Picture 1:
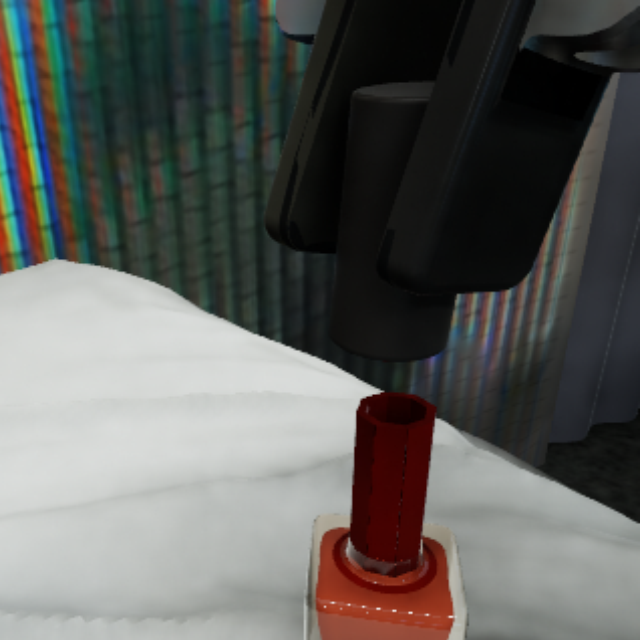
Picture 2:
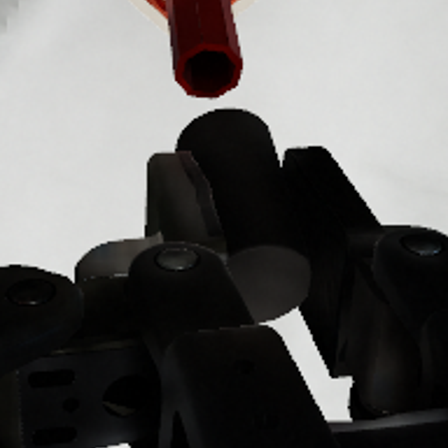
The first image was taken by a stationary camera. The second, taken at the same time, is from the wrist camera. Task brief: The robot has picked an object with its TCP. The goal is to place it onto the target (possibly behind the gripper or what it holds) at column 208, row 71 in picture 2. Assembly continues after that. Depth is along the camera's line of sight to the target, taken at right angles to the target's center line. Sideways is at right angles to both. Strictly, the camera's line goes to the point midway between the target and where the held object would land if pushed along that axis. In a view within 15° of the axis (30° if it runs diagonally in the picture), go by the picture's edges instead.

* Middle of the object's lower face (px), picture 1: [386, 337]
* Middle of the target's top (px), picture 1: [396, 409]
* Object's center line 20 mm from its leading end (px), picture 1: [405, 204]
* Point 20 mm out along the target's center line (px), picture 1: [405, 295]
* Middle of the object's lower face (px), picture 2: [223, 146]
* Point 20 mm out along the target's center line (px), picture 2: [219, 140]
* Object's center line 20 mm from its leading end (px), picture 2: [242, 222]
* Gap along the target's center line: 15.2 mm
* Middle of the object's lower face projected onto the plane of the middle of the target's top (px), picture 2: [215, 94]
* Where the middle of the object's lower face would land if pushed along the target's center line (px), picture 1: [380, 423]
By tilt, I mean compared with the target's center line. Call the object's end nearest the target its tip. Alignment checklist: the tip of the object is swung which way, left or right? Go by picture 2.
left
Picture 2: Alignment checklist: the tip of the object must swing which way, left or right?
right
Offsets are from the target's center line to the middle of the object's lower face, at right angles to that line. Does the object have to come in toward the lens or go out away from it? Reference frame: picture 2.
in
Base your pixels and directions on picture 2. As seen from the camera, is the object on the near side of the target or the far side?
far
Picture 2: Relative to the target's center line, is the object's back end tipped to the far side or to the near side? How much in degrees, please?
1.2° to the near side
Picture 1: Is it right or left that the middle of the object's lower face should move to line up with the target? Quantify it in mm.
2.3 mm right
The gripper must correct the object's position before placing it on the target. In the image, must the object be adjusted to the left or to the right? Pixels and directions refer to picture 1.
To the right
